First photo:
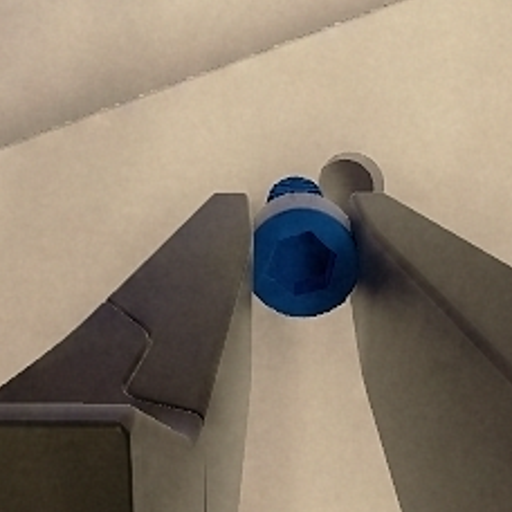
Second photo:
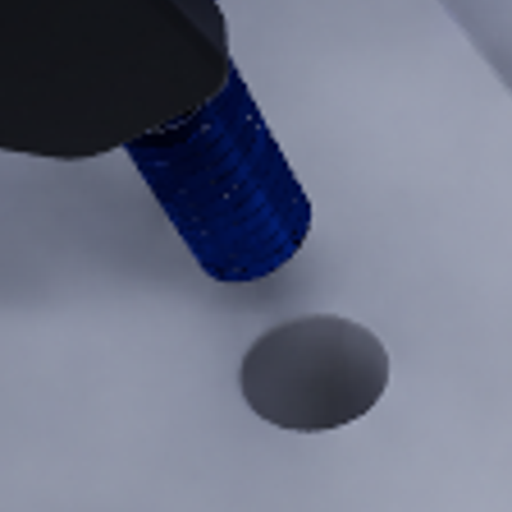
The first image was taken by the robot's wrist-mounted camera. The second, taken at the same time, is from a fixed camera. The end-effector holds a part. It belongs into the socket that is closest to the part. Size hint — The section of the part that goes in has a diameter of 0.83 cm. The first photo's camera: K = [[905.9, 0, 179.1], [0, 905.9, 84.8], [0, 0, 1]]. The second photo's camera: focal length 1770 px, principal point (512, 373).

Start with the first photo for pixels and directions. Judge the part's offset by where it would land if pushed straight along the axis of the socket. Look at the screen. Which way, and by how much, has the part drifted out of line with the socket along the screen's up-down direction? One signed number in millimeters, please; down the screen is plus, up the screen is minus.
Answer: +2.9 mm

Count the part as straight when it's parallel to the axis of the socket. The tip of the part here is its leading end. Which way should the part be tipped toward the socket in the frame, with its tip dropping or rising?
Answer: dropping

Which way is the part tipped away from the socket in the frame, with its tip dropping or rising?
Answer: rising

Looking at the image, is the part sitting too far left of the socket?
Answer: Yes

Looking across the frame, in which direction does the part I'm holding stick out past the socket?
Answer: To the left.

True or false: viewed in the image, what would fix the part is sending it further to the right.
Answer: True
